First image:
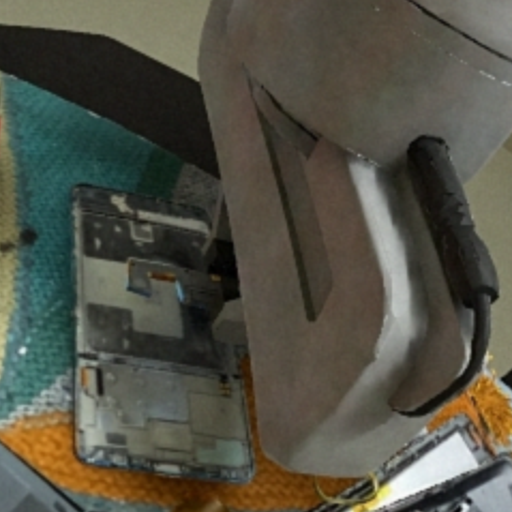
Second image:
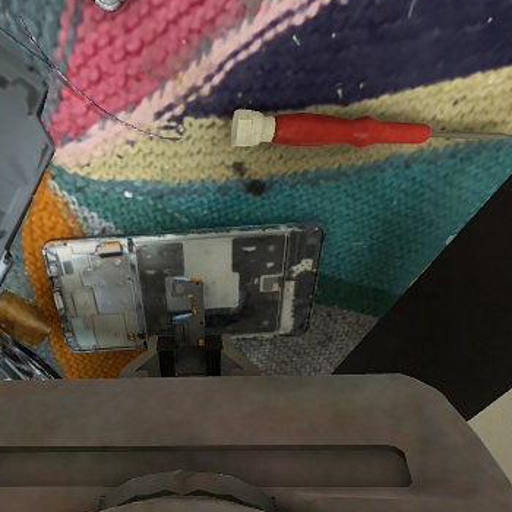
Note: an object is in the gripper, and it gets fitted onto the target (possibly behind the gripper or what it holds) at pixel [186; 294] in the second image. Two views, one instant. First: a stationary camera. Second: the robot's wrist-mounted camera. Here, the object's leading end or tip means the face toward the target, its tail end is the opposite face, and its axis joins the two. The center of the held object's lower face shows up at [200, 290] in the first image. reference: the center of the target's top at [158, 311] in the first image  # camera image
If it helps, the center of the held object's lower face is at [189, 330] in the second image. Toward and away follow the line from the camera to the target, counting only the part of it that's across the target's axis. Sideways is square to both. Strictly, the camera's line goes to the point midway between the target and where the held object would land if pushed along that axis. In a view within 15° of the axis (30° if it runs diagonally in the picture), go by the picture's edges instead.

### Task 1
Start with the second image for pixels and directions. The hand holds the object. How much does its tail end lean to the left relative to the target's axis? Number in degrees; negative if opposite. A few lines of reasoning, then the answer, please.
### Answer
Leading end at [189, 330]
10 mm back along its center line: [189, 340]
If it were straight, that would be at [191, 340]
The difference has a component of 1.1 px to the left
At about 1.86 px/mm, that's 1.1 / 1.86 = 0.6 mm
Its tail end leans asin(0.6 / 10) = 3° that way, so its leading end points to the right
So: 3
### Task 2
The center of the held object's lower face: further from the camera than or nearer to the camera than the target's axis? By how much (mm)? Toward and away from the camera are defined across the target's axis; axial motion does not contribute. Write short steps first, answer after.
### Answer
The second image: leading end at [189, 330], target at [186, 294]
The first image: leading end at [200, 290], target at [158, 311]
Let g be the gap along the axis, d the offset away from the second image's camera, and s the offset to the right in the second image
s ≈ -0.2 mm
In the second image it looks 20.0 mm out along the axis: 0.5 g + 0.87 d = 20.0
In the first image it looks 11.2 mm across the axis (right is positive): 0.87 d - 0.5 s = 11.2
Solving: g = 17.8 mm, d = 12.8 mm
So: 12.8 mm further
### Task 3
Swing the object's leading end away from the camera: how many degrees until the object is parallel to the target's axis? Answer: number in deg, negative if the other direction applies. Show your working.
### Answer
Leading end at [189, 330]
10 mm back along its center line: [189, 340]
If it were straight, that would be at [191, 340]
The difference has a component of 0.2 px nearer to the camera
At about 1.49 px/mm, that's 0.2 / 1.49 = 0.1 mm
Its tail end leans asin(0.1 / 10) = 1° that way, so its leading end points further from the camera
So: -1
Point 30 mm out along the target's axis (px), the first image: [182, 267]
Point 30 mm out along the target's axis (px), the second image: [189, 323]
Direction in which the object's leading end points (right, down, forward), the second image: [0.03, -0.52, 0.86]
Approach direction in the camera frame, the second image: [-0.03, -0.52, 0.85]
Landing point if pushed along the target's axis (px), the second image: [187, 312]
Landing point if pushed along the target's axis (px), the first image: [185, 315]
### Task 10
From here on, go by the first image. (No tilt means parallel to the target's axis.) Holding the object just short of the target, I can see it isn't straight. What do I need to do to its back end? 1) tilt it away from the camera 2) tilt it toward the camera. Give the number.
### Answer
1
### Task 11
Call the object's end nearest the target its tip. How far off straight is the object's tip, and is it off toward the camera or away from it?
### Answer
3°, away from the camera
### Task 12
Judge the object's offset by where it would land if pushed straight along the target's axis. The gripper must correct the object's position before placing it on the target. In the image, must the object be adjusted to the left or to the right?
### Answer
To the left
